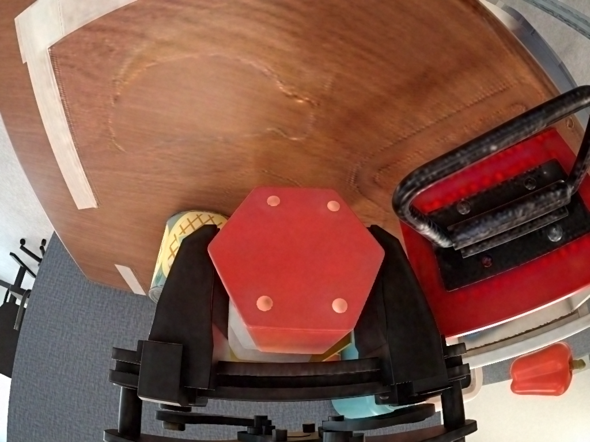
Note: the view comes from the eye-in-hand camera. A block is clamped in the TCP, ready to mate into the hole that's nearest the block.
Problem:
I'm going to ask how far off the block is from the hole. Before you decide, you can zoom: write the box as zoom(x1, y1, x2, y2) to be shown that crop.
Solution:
zoom(160, 142, 460, 442)
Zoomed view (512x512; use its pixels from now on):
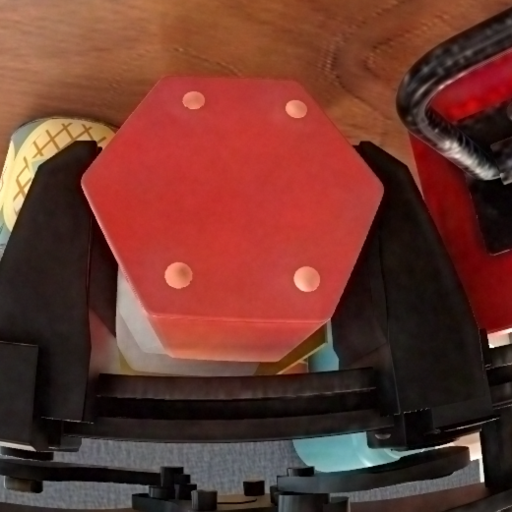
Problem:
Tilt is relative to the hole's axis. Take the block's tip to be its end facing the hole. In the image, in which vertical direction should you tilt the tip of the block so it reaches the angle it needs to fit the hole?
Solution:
Up
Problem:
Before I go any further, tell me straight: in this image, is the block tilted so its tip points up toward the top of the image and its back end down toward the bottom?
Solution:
No
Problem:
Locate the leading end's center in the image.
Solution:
(223, 273)
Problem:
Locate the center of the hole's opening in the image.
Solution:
(188, 274)
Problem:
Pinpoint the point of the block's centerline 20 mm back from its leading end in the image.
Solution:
(228, 238)
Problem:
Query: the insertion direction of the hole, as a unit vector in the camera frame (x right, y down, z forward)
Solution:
[0.11, 0.35, 0.93]
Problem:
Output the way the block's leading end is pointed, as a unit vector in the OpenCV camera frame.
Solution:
[-0.06, 0.56, 0.83]
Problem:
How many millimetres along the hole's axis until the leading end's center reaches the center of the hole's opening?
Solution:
Unclear from nearly end-on: probably 1 to 13 mm. A side view would settle it.
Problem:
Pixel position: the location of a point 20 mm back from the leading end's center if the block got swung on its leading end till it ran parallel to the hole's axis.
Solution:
(207, 264)
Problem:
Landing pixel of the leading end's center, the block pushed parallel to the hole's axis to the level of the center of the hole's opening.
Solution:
(228, 276)
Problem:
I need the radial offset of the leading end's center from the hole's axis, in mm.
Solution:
9
